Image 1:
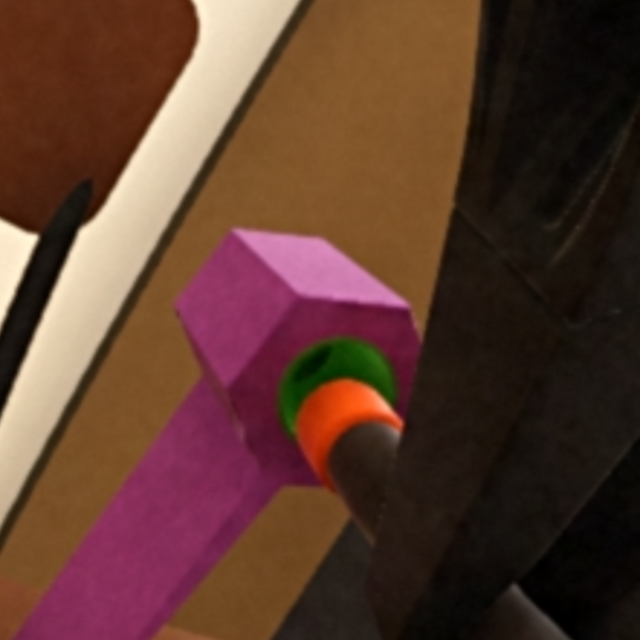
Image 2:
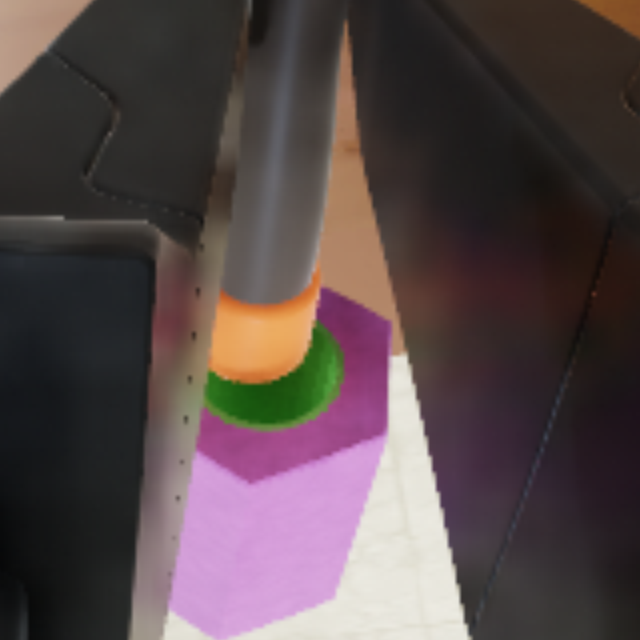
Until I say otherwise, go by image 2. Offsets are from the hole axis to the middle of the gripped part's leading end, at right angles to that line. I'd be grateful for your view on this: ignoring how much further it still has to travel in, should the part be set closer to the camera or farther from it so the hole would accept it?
closer
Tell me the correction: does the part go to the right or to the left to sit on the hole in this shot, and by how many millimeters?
To the right, 1.9 millimeters
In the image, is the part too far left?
Yes
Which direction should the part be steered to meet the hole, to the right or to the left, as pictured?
It should be steered to the right.
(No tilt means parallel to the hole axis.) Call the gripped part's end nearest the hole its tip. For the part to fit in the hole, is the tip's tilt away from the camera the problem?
No
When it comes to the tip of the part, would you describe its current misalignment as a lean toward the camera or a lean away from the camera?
Toward
